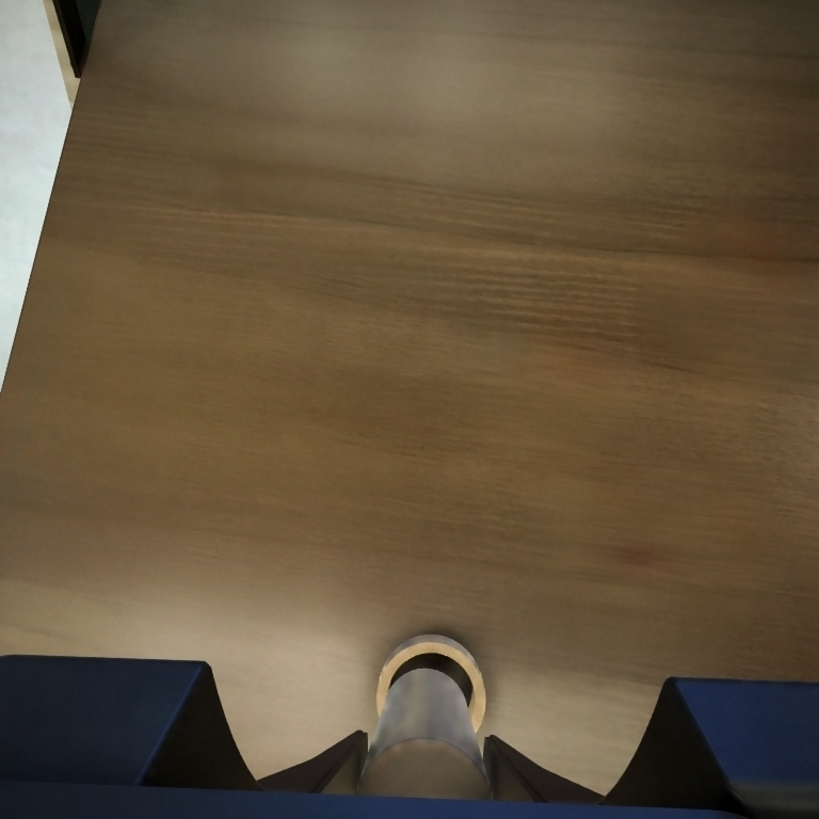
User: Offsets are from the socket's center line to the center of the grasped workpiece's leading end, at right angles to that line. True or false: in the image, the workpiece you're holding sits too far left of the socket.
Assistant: True
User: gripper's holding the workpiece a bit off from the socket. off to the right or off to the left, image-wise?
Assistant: to the left
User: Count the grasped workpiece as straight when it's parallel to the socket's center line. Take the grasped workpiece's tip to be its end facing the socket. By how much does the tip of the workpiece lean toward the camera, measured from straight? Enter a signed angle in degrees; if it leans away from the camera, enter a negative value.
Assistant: -5°
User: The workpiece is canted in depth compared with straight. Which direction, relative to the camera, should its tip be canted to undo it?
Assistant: Toward the camera
